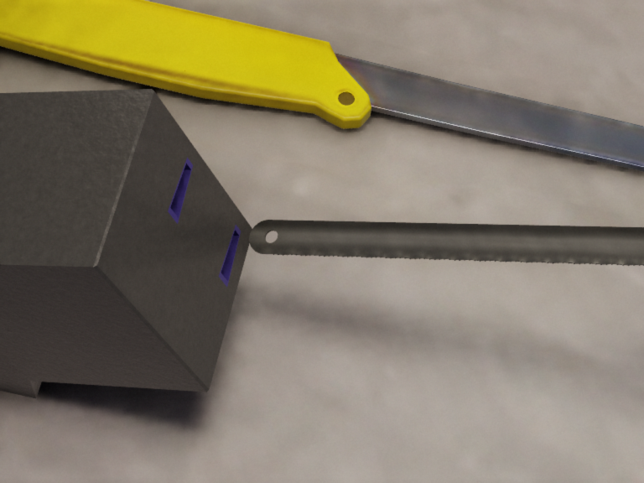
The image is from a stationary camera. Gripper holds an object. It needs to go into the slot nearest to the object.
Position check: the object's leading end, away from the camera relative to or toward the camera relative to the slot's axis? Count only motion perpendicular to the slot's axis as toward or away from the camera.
Away
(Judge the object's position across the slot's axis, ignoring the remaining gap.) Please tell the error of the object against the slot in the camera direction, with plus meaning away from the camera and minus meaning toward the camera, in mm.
+4.8 mm
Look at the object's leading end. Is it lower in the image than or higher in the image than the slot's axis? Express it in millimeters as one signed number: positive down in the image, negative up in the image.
-5.5
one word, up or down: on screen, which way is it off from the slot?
up
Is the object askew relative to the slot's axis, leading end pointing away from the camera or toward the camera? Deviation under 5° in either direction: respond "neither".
neither
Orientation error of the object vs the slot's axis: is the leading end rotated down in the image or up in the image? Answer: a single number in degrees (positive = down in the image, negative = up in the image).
0
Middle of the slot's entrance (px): (231, 255)
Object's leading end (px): (249, 236)
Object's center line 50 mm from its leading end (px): (416, 240)
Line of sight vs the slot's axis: 63°
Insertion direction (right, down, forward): [-0.92, -0.02, 0.39]
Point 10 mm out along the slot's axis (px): (263, 256)
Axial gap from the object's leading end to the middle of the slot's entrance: 3.3 mm
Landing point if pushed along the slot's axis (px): (239, 236)
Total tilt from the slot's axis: 1°
